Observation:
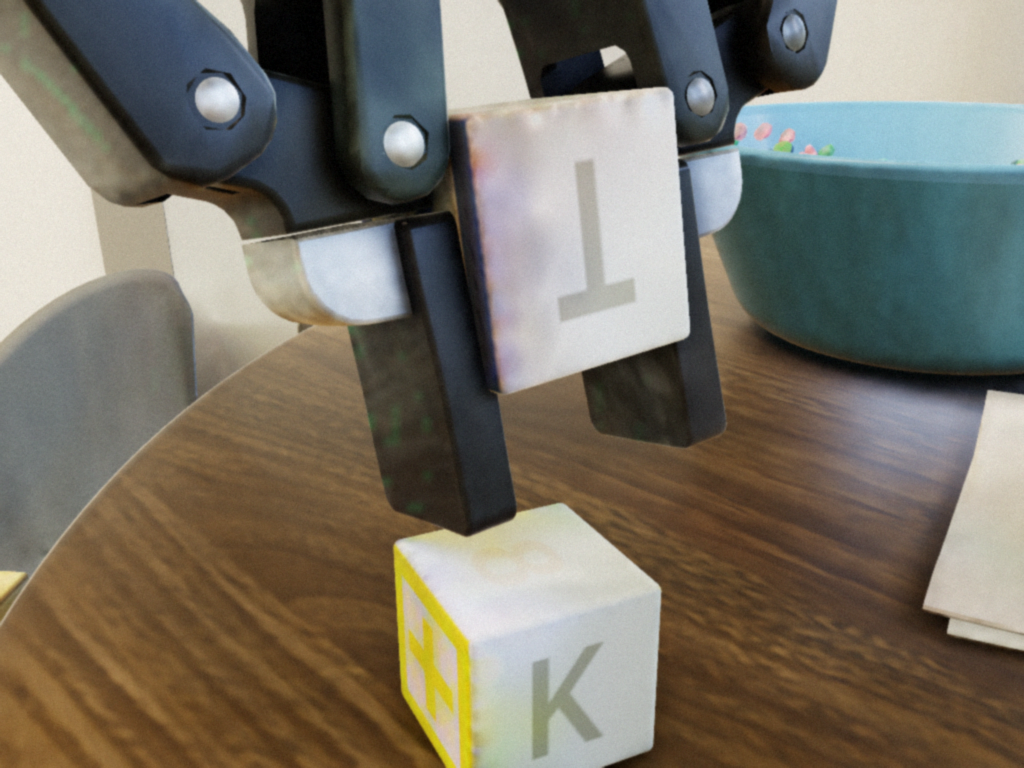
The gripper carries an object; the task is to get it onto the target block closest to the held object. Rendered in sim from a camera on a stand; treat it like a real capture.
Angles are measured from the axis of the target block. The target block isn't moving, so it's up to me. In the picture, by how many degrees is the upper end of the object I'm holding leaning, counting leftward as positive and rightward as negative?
6.1°
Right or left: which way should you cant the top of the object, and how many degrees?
Right, 6.1 degrees
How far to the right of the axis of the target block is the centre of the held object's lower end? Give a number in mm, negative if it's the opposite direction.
1
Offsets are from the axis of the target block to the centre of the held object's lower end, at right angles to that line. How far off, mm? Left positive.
-1 mm
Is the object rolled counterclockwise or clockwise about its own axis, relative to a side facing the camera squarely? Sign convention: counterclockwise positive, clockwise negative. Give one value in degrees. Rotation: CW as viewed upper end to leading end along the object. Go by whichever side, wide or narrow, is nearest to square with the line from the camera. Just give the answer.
33.8
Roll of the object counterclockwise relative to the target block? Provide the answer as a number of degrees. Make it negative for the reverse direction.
8.6
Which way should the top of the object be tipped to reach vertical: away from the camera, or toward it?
toward
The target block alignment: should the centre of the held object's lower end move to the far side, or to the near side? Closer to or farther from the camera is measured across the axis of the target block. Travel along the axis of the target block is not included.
far side
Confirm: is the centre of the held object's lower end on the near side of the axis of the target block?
yes
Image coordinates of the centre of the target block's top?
(522, 560)
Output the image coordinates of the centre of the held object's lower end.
(532, 348)
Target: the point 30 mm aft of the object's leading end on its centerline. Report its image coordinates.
(506, 110)
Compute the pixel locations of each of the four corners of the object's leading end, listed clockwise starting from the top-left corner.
(379, 357), (555, 310), (696, 338), (501, 399)
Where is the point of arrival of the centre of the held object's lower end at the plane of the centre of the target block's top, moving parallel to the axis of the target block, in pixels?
(532, 574)
